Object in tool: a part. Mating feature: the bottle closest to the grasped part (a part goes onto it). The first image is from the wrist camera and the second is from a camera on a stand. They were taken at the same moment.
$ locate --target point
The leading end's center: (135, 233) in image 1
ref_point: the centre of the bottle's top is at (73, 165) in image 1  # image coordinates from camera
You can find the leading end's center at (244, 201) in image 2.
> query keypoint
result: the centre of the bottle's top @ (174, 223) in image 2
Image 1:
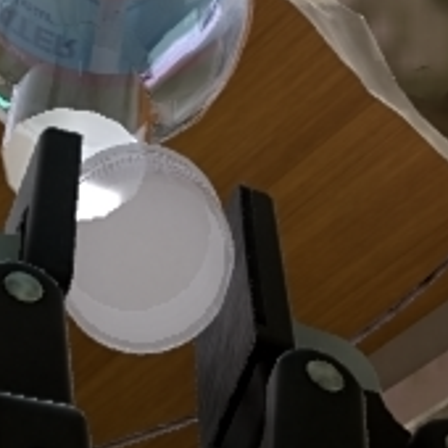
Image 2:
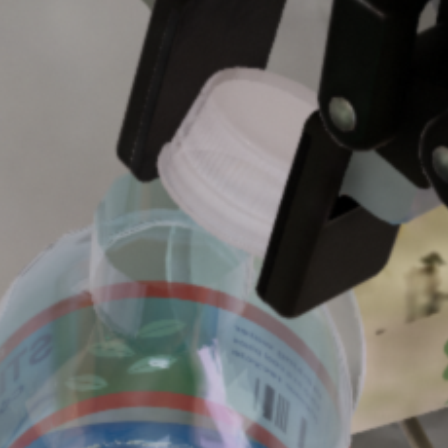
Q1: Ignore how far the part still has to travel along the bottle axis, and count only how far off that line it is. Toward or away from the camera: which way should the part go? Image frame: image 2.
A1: Away from the camera

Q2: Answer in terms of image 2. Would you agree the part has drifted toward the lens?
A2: Yes

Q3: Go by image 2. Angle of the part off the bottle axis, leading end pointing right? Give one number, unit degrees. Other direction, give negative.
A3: -23

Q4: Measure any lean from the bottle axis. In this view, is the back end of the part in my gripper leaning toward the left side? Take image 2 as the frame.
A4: No

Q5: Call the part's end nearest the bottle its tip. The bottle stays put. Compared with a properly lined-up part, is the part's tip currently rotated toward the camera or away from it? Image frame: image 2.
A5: The tip is rotated 23° toward the camera.

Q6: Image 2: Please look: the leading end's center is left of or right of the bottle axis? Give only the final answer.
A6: Right

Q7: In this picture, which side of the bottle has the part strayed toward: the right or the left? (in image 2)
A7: It has strayed toward the right.
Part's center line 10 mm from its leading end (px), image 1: (142, 253)
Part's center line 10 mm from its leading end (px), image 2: (276, 147)
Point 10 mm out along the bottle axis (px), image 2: (177, 183)
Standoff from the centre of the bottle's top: 14.1 mm
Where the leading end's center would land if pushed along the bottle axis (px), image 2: (239, 258)
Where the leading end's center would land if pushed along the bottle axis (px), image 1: (141, 169)
